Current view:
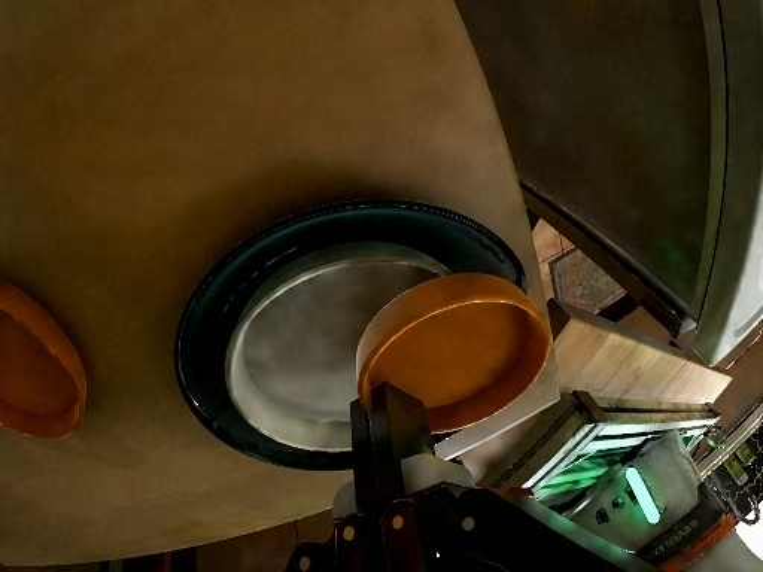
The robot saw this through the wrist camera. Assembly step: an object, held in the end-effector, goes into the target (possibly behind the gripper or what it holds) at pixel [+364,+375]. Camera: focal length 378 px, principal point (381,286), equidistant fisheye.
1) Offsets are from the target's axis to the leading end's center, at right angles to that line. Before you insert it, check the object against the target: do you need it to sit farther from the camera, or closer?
Farther
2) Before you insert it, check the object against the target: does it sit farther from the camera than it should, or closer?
Closer
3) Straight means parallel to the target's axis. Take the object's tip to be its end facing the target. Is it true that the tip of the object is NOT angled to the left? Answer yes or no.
yes
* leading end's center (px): (448,349)
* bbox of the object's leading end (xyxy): [355, 271, 532, 406]
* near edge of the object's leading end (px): (430,278)
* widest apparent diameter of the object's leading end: 186 px
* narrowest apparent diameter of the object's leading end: 123 px
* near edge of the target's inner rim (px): (313,276)
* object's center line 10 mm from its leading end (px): (458,373)
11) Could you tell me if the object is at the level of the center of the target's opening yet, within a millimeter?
no
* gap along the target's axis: 10 mm
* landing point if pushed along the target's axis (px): (437,328)
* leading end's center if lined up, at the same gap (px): (370,398)
